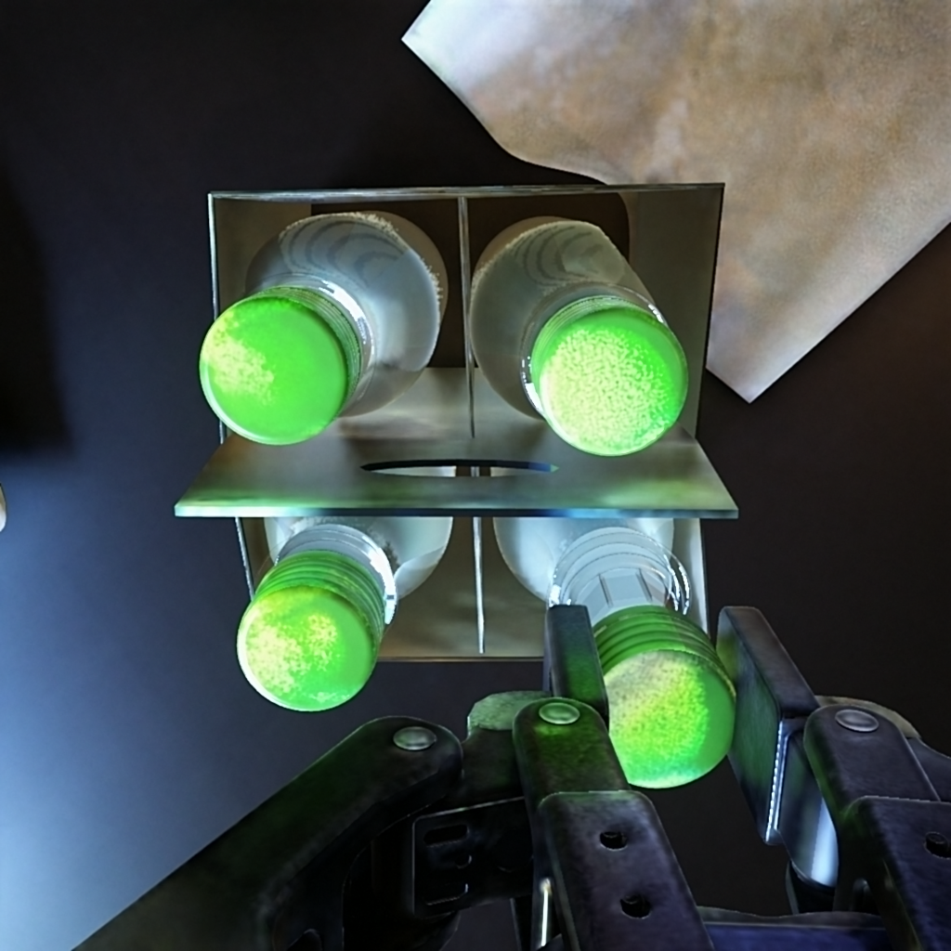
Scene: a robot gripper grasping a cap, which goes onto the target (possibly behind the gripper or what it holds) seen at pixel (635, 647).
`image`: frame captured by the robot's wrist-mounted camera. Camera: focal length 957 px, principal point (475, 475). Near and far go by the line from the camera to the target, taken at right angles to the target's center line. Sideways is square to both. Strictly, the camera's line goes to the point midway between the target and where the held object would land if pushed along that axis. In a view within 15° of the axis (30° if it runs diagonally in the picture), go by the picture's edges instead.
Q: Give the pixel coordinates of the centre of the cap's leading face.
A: (643, 670)

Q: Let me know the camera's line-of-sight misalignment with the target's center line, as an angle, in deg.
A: 28°

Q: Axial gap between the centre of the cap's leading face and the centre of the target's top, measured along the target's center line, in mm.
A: 6 mm

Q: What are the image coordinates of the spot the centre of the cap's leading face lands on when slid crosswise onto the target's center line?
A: (640, 661)

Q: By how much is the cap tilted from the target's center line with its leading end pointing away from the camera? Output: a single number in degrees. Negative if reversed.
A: 0

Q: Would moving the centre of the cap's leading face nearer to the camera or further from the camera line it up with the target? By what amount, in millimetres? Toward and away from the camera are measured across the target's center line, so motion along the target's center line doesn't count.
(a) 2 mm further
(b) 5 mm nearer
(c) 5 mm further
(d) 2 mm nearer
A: d
